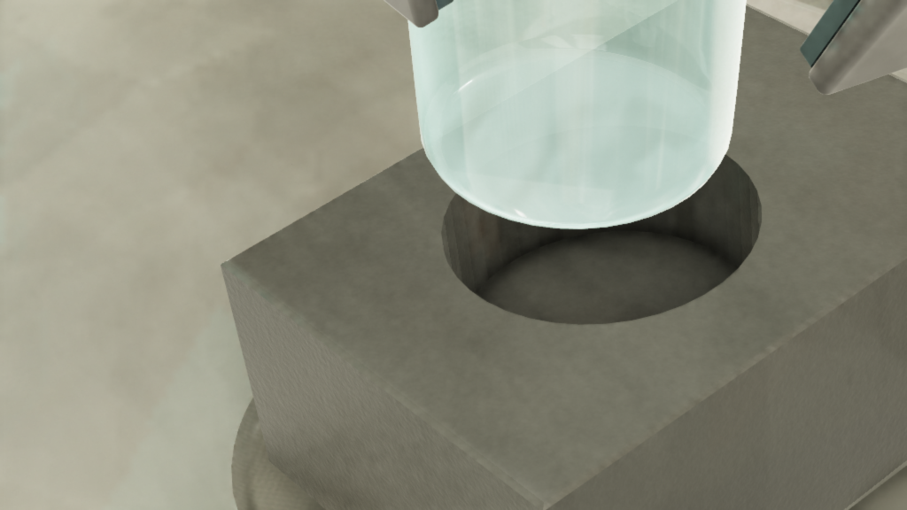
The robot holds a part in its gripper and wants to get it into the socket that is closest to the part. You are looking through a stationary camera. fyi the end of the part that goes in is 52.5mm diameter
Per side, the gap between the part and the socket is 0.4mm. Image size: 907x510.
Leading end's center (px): (575, 136)
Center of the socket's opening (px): (600, 219)
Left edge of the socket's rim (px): (441, 236)
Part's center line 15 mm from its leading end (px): (575, 62)
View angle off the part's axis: 52°
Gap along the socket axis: 13.4 mm
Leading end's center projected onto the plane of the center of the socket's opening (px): (582, 200)
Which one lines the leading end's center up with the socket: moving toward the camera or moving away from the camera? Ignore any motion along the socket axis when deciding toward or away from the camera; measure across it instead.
Toward
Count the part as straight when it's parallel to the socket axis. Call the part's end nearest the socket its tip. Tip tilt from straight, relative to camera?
2° away from the camera.
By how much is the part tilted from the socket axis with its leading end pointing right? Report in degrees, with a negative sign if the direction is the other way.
-5
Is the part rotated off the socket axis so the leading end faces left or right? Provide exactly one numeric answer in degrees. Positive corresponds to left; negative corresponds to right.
5
